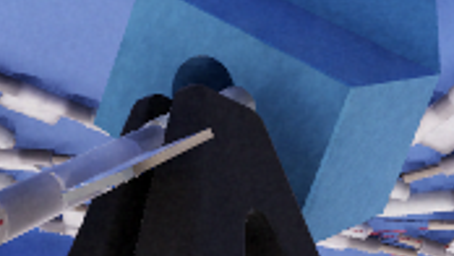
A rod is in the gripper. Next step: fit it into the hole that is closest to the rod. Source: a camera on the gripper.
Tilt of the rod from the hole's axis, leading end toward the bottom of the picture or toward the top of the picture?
up
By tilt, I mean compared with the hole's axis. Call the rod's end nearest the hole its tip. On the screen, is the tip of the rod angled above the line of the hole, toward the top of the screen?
Yes
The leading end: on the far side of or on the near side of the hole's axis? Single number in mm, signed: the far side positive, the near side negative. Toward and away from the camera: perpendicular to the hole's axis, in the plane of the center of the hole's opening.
-7.8
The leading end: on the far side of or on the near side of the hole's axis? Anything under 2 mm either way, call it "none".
near side
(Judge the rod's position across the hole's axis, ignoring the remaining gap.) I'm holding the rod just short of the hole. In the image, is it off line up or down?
down
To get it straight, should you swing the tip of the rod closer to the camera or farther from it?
closer
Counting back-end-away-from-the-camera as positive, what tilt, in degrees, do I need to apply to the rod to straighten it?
3 degrees
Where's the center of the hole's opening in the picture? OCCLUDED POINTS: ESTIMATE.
(202, 94)
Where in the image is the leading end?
(238, 104)
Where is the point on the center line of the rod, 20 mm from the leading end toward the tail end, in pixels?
(158, 141)
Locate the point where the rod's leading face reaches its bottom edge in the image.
(243, 124)
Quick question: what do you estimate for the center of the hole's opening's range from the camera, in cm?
12.9 cm
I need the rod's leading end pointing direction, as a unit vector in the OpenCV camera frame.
[0.53, -0.07, 0.85]
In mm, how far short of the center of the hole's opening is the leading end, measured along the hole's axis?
3.3 mm
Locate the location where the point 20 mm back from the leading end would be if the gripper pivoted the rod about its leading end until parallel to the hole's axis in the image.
(148, 118)
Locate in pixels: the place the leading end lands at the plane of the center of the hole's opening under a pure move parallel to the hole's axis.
(251, 102)
